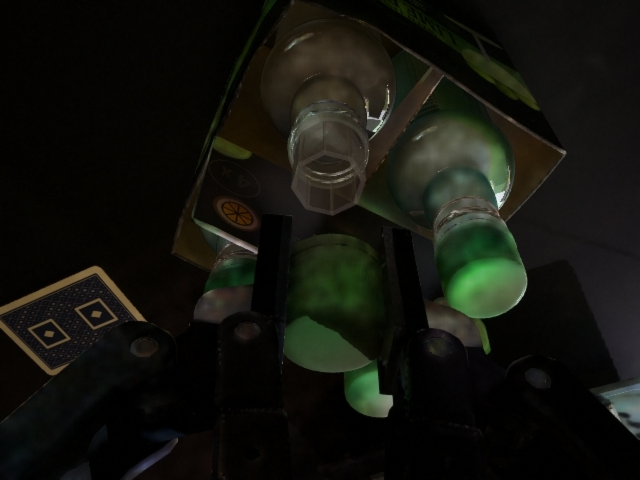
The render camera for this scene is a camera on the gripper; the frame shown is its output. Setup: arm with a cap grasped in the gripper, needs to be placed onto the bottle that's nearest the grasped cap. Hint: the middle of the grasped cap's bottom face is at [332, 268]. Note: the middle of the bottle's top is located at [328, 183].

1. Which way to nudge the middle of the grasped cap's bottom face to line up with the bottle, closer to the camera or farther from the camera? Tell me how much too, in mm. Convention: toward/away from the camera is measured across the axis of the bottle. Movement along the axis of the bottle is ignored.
Closer, 9.0 mm
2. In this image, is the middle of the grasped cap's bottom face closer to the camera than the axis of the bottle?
No
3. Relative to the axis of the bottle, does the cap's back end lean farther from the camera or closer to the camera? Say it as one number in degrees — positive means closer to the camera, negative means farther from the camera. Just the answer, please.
-10.4
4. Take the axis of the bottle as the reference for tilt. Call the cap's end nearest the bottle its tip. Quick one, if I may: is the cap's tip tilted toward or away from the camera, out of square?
Toward
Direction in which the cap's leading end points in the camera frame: [0.02, -0.71, 0.71]
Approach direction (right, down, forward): [0.01, -0.57, 0.82]
